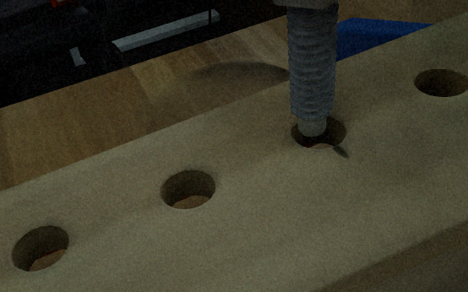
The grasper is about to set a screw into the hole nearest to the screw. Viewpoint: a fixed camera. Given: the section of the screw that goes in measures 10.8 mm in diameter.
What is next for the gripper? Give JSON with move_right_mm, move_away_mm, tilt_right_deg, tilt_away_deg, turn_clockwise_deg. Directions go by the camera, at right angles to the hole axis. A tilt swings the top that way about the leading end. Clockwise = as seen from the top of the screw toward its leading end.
{"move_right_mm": 1.8, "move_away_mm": 1.9, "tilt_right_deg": 1, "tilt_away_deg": 5, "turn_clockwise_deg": 0}
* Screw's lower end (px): (311, 128)
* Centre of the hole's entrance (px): (318, 131)
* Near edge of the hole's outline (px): (318, 148)
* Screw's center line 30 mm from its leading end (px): (312, 31)
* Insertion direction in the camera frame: [0.15, 0.68, 0.71]
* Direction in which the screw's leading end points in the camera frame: [0.19, 0.61, 0.77]
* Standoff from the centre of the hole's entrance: 2.6 mm
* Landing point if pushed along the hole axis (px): (311, 135)
